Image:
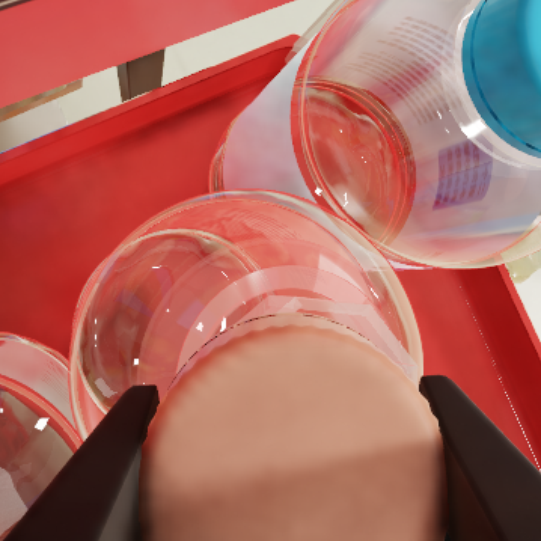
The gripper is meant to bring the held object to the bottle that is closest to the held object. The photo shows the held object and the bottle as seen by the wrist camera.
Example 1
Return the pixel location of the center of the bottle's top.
(324, 398)
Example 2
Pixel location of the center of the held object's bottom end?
(288, 451)
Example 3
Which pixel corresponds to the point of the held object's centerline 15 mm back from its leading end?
(293, 479)
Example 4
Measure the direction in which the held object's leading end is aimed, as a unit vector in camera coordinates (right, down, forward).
[-0.03, 0.20, 0.98]
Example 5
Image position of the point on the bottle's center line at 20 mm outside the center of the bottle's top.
(372, 420)
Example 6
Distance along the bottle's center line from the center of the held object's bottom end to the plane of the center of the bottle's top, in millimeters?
Can't tell exactly from nearly end-on: about 2 to 16 mm. A side view would help.
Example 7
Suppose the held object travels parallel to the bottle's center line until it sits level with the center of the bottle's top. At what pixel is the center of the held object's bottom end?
(277, 442)
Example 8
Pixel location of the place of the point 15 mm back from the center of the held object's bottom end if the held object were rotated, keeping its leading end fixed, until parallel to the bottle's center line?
(320, 475)
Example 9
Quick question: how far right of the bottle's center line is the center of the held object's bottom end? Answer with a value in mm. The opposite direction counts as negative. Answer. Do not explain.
-5.6
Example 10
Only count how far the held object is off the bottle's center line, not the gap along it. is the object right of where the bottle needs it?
no
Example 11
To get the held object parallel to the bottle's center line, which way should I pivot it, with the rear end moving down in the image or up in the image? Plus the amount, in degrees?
1° up
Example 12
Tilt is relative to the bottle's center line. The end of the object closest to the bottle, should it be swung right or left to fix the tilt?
It should be swung left.
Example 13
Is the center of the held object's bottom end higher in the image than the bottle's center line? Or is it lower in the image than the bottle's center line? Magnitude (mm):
4.7 mm lower
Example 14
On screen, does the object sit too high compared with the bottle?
No
